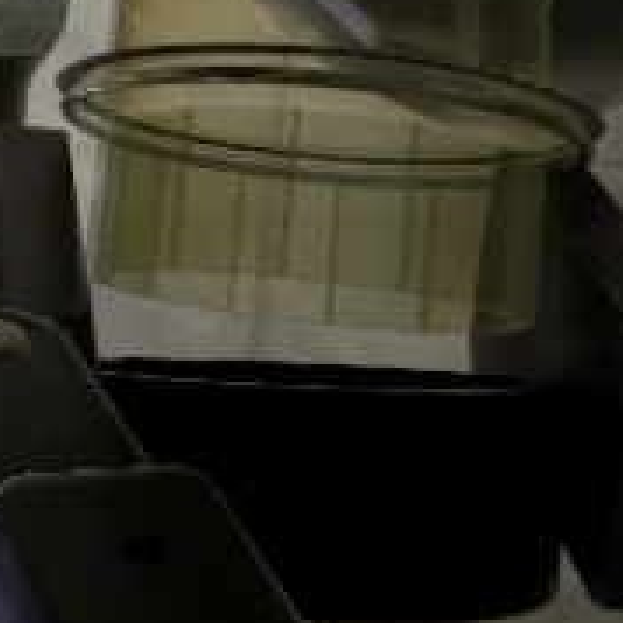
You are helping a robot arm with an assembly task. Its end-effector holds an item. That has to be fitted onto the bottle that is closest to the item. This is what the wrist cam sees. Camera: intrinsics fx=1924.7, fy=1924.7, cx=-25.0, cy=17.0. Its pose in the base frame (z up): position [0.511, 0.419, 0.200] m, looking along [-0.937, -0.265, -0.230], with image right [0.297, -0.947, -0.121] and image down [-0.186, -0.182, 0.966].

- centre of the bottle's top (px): (306, 303)
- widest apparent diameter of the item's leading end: 524 px
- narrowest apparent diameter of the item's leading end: 27 px
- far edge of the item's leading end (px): (299, 359)
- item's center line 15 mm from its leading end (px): (295, 566)
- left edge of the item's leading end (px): (44, 357)
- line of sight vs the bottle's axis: 84 deg
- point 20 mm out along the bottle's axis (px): (285, 562)
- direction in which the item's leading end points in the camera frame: [0.04, -0.99, 0.12]
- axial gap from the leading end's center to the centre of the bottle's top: 5.3 mm
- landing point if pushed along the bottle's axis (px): (305, 303)
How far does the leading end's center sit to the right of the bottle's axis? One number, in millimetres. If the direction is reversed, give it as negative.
-0.1
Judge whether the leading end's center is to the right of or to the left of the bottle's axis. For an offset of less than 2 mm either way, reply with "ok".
ok
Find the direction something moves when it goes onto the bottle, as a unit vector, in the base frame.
[0.00, 0.00, -1.00]
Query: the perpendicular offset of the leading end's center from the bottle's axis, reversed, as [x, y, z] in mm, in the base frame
[0.2, 0.0, 0.0]
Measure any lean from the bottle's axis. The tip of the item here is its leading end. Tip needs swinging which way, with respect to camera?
Away from the camera.
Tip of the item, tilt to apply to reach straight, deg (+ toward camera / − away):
-7°
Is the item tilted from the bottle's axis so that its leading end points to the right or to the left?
left
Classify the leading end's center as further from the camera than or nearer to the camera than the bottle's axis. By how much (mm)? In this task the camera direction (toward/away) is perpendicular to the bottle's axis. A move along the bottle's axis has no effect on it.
Hard to tell from this view: somewhere between 9.0 mm nearer and 2.0 mm further. A closer look or another angle would help.
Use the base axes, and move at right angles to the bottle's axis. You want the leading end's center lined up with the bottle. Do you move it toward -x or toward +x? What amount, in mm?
+x, 0.2 mm
